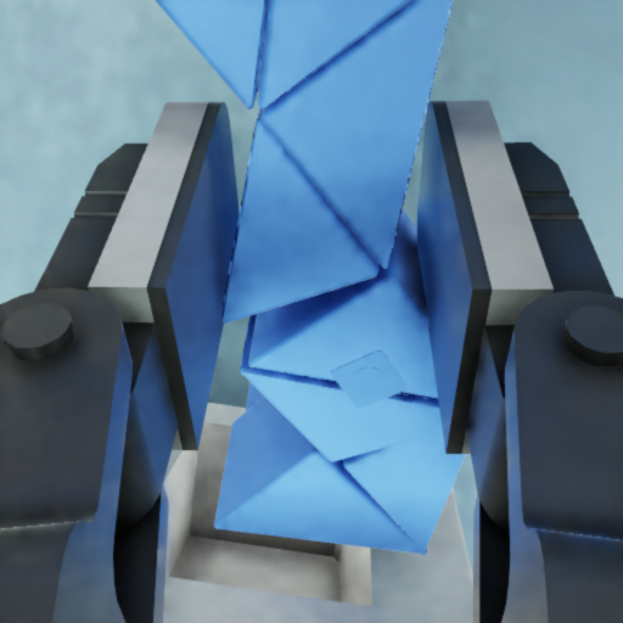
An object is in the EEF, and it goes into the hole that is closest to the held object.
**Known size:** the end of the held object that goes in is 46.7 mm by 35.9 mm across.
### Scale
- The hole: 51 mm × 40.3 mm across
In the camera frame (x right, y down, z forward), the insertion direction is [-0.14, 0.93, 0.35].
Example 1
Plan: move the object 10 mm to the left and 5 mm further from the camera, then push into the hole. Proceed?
No. Tilt the object's tail end 16° further from the camera, pivoting on its leading end. Twist it 2° clockwise, as seen from its tail end. Then make that move, and slide it straight in.

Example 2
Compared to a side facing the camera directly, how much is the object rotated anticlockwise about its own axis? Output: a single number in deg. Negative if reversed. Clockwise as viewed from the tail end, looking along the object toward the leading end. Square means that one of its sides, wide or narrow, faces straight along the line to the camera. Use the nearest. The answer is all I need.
+6

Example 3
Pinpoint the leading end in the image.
(330, 439)

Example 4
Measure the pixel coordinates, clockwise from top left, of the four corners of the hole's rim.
(189, 419), (366, 445), (372, 607), (126, 570)

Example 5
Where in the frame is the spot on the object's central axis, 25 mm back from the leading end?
(349, 330)

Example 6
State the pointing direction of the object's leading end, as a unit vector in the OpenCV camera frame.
[-0.11, 0.80, 0.59]

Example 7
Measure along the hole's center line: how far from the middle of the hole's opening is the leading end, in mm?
17 mm

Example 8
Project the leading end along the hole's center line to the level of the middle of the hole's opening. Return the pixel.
(316, 520)
